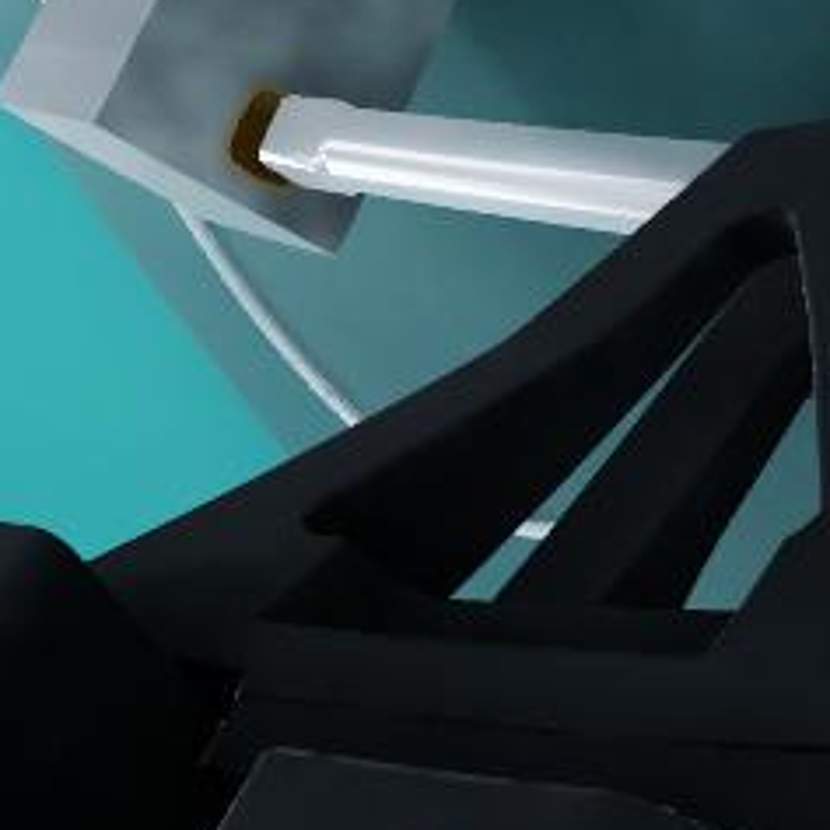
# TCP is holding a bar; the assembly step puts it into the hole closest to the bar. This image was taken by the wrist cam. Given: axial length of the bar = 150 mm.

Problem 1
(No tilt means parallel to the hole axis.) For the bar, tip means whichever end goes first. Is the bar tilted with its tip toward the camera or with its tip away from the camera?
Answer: It's tilted 10.4° with its tip toward the camera.
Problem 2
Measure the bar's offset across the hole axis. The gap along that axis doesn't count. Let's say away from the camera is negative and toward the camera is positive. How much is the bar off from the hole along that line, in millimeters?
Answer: -1 mm
